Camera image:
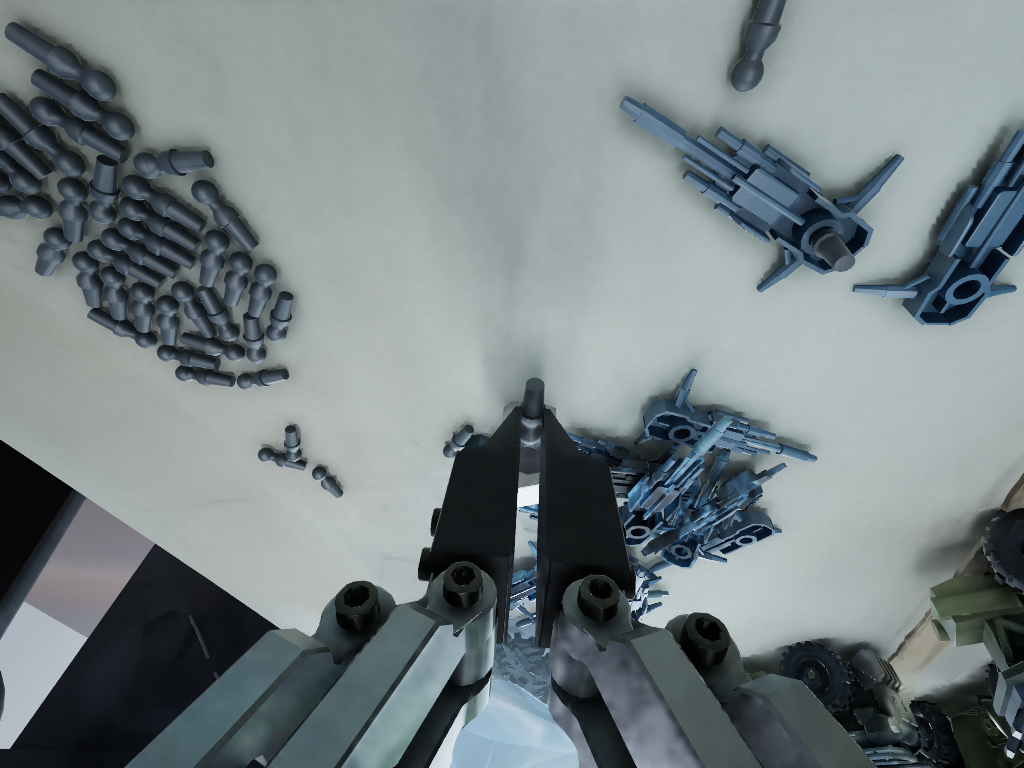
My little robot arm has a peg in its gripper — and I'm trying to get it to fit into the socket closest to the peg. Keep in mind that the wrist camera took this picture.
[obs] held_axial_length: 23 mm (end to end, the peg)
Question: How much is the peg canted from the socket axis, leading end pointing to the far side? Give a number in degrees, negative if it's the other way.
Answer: -18
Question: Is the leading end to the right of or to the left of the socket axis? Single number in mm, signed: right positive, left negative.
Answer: -0.5
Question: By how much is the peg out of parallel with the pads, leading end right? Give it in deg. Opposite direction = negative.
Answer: 0
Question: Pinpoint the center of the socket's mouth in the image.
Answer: (529, 453)
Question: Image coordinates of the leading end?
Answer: (529, 438)
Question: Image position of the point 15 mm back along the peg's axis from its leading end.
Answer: (533, 405)
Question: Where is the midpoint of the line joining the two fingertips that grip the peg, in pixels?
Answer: (532, 411)
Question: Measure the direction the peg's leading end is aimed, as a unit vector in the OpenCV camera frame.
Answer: [-0.04, 0.67, 0.74]
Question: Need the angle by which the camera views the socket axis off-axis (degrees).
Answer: 16°
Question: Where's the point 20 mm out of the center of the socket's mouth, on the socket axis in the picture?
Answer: (532, 433)
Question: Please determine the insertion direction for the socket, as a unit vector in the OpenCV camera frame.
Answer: [-0.01, 0.41, 0.91]
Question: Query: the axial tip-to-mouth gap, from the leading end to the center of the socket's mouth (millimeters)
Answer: 12.4 mm
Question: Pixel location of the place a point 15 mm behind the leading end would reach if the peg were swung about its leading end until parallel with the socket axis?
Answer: (531, 420)
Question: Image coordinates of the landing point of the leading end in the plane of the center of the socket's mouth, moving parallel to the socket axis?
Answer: (527, 451)
